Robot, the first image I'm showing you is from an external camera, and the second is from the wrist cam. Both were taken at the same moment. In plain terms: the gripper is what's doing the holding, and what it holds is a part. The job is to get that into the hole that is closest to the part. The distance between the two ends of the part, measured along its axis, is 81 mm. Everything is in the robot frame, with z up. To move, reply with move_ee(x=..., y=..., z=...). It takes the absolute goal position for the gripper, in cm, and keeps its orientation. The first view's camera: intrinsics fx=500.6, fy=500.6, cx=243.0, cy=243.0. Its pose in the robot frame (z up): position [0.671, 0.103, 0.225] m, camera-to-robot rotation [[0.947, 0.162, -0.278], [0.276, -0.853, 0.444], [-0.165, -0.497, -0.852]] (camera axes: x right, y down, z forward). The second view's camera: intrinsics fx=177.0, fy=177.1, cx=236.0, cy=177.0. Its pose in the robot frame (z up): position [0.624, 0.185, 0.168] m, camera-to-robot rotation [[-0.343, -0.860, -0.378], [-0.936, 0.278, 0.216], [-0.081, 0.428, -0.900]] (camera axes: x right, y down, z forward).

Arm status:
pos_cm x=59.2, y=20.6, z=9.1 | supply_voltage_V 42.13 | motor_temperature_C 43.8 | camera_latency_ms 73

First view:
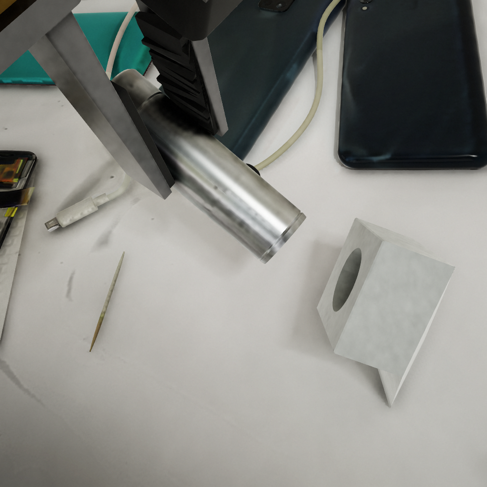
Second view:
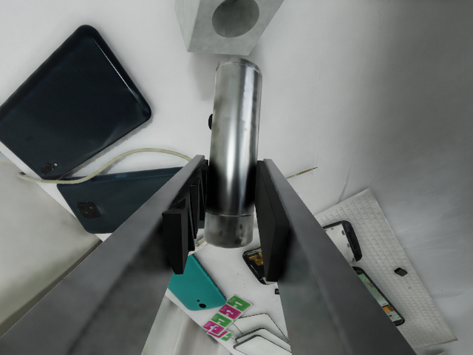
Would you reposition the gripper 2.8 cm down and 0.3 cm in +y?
move_ee(x=59.2, y=20.9, z=6.3)
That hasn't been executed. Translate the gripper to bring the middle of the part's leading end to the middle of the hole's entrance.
move_ee(x=61.5, y=20.1, z=7.9)
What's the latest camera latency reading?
73 ms
